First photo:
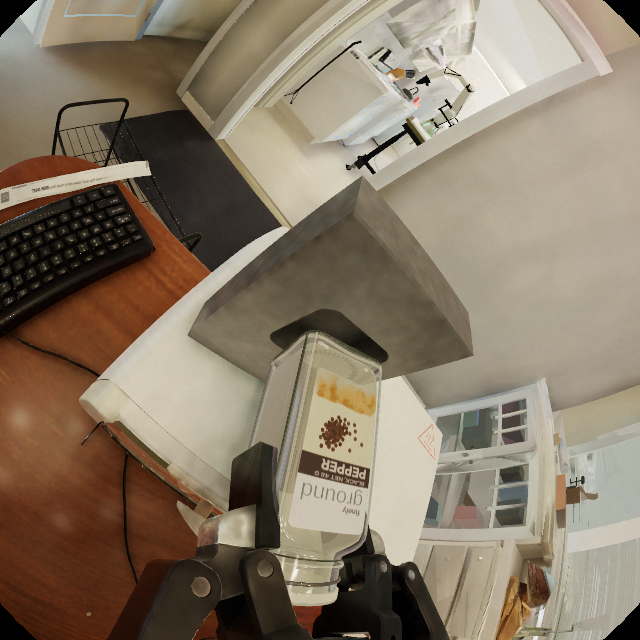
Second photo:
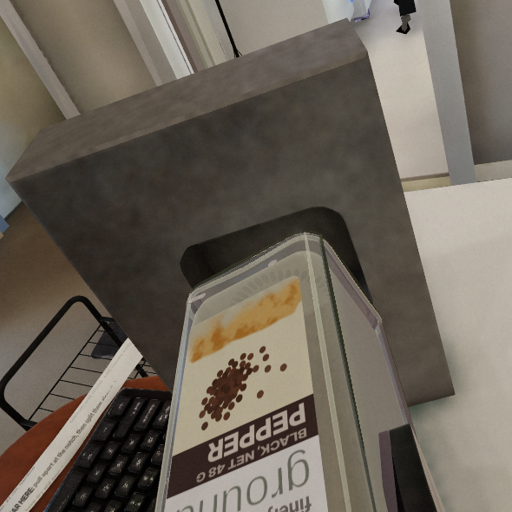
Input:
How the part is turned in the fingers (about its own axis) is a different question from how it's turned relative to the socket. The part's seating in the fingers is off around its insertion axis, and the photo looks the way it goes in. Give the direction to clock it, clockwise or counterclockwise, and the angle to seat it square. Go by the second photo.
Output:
clockwise, 9°

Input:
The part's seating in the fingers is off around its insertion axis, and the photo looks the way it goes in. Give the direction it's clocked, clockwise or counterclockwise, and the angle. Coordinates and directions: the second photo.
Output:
counterclockwise, 9°

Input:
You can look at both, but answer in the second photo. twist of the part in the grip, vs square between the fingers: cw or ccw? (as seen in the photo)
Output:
ccw

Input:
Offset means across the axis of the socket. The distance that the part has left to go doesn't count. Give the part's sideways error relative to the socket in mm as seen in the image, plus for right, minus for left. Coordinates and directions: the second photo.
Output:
+0.9 mm

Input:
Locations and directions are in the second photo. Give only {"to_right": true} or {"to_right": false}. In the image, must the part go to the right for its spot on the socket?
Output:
{"to_right": false}

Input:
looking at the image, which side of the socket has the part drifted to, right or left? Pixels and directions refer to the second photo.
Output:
right

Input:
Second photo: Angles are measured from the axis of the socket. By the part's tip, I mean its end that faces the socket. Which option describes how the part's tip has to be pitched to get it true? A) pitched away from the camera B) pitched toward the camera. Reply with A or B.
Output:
B

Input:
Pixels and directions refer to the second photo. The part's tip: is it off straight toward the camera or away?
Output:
Away, by 3°.

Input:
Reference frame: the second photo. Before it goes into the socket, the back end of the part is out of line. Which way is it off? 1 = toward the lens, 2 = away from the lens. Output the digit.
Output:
1

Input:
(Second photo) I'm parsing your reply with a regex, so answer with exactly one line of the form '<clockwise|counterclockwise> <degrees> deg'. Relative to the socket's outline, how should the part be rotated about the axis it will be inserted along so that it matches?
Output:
clockwise 12 deg
